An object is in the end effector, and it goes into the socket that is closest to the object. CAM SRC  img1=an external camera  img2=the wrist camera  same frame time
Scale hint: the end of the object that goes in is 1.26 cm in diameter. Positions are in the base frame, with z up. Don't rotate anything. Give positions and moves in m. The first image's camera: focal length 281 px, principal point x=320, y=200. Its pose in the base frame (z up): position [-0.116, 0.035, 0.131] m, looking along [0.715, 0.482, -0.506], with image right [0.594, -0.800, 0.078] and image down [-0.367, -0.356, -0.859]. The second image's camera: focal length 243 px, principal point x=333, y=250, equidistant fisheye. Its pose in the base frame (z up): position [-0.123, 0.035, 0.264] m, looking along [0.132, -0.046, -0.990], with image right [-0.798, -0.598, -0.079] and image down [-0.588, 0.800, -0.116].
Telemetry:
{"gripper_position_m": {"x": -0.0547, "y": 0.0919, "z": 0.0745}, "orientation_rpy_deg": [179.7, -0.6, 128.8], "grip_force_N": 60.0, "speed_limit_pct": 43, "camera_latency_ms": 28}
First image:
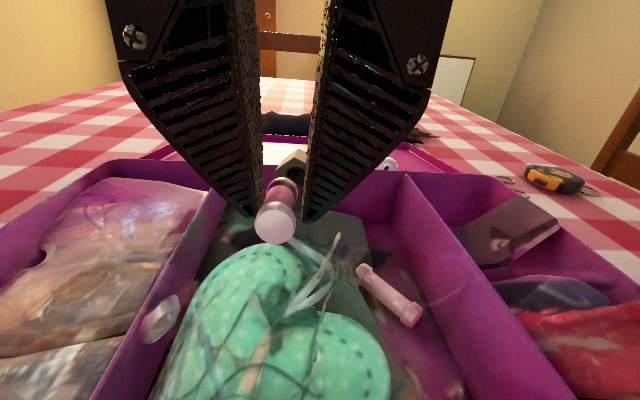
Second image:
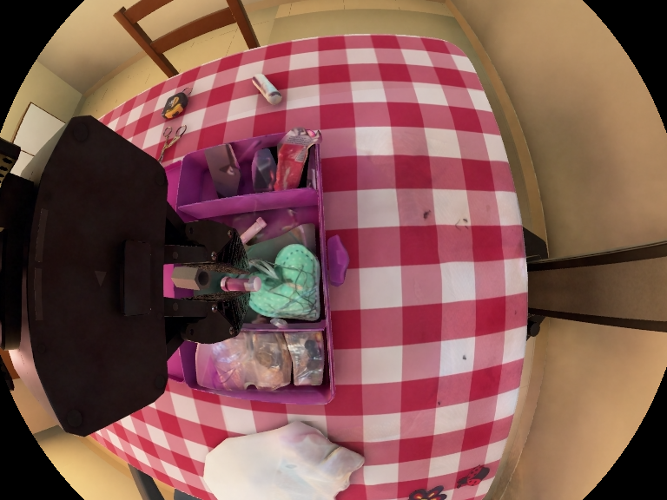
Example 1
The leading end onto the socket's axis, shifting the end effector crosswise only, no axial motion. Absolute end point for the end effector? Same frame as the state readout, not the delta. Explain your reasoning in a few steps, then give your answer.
Now at {"x": -0.0547, "y": 0.0919, "z": 0.0745}
Move by {"x": 0.0016, "y": -0.0030, "z": -0.0020}
x: -0.0547 + 0.0016 = -0.0531
y: 0.0919 - 0.0030 = 0.0889
z: 0.0745 - 0.0020 = 0.0725
Answer: {"x": -0.0531, "y": 0.0889, "z": 0.0725}
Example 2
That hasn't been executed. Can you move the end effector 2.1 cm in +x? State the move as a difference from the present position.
{"x": 0.0210, "y": 0.0000, "z": 0.0000}
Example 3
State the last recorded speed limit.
43%
